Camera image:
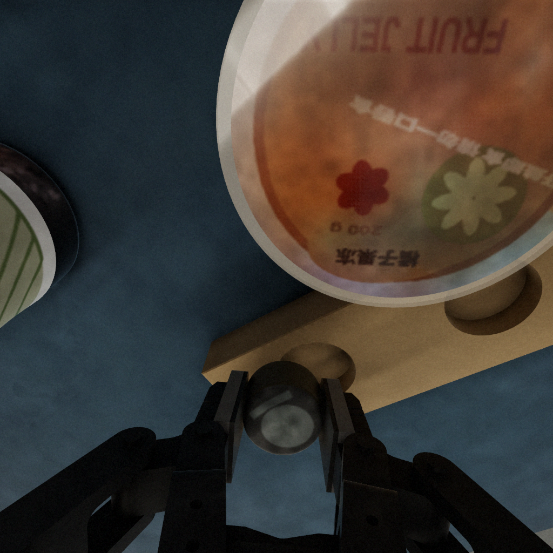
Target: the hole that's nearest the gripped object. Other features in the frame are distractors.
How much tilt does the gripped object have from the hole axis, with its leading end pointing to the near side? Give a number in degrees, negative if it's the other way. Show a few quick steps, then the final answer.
If it were straight, the gripped object would be seen about 47° from end-on
It's seen about 30° from end-on
Its rear end leans 47 - 30 = 17° to the near side, so its leading end points to the far side
So: -17
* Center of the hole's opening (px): (316, 373)
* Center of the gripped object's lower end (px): (283, 395)
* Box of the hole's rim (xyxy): [276, 342, 355, 400]
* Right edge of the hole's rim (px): (355, 373)
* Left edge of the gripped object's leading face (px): (245, 395)
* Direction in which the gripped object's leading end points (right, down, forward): [0.04, -0.21, 0.98]
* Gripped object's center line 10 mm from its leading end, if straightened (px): (282, 415)
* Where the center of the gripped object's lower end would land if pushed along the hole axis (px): (284, 370)
